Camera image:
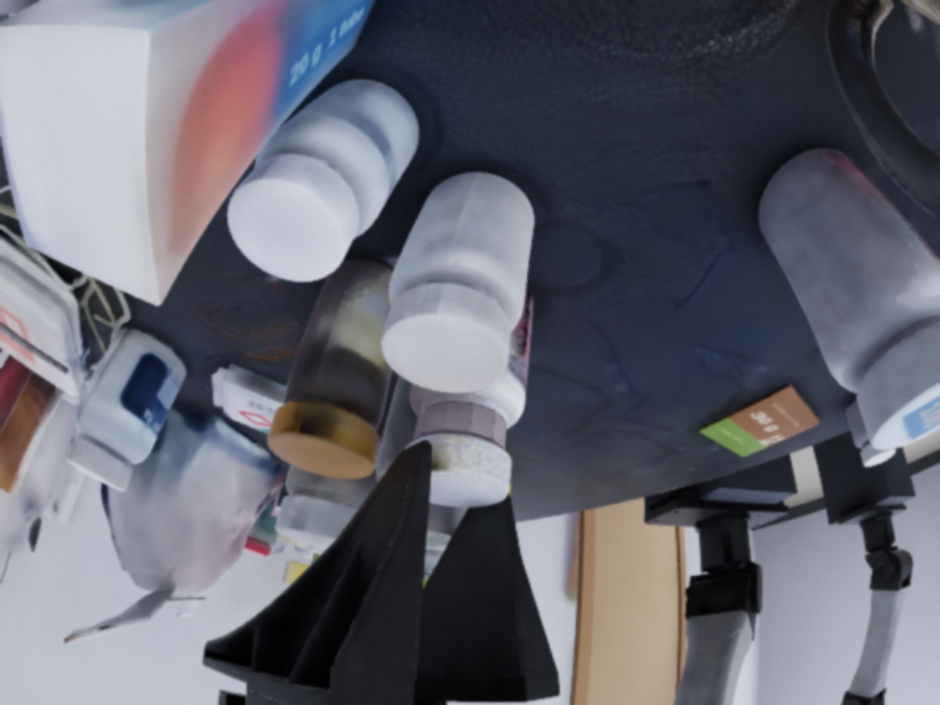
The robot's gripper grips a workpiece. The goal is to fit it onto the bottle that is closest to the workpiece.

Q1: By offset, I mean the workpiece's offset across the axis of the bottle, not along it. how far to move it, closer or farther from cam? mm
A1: closer, 2.0 mm

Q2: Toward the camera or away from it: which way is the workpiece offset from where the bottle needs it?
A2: Away

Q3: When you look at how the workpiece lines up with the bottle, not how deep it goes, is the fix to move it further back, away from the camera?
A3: No
